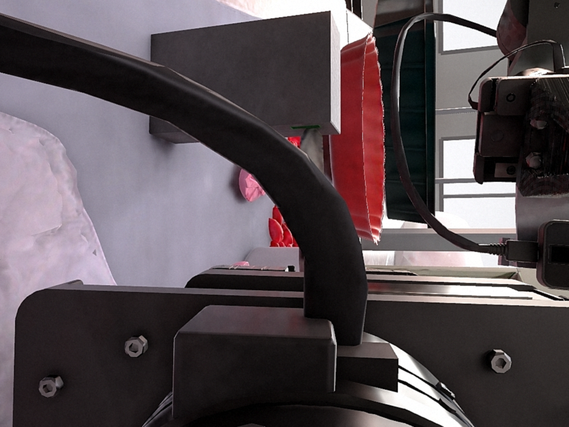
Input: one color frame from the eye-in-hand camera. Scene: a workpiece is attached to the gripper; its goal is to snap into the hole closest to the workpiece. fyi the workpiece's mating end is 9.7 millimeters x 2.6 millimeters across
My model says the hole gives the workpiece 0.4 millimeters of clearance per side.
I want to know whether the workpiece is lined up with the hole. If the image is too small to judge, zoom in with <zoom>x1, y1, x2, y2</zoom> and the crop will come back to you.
<zoom>270, 90, 370, 190</zoom>
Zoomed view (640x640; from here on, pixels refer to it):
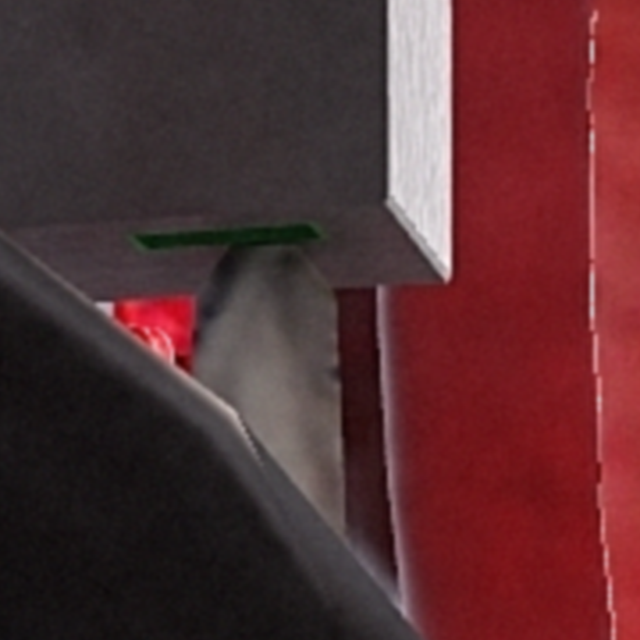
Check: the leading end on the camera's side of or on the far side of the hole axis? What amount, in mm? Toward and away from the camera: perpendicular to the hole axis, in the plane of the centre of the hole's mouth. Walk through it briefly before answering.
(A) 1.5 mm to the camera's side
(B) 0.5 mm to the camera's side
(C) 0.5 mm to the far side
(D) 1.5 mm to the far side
Leading end at [264, 247], hole at [226, 236]
Gap along the axis ≈ 0.3 mm
Pushed straight in, it lands at [264, 242]
Its miss has a component of 6.0 px away from the camera
Scale that way ≈ 4.0 px/mm
Offset = 6.0 / 4.0 = 1.5 mm
Final answer: D
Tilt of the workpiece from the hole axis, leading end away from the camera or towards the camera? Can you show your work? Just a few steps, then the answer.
Leading end at [264, 247]
10 mm back along its center line: [265, 415]
If it were straight, that would be at [264, 414]
The difference has a component of 1.1 px away from the camera
At about 3.02 px/mm, that's 1.1 / 3.02 = 0.4 mm
Its tail end leans asin(0.4 / 10) = 2° that way, so its leading end points towards the camera
Final answer: Towards
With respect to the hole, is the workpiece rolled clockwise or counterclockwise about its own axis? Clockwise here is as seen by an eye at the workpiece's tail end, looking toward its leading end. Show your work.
Across its leading end, its midline runs from [211, 248] to [316, 247]
Matched to the hole, that would run from [213, 250] to [315, 244]
So it's rolled about 13° clockwise
Final answer: Clockwise
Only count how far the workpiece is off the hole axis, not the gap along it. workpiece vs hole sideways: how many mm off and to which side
2.2 mm, right
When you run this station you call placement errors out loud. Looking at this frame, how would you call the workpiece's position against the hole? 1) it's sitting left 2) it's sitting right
2
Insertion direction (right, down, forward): [0.00, -1.00, 0.06]
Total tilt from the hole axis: 2°
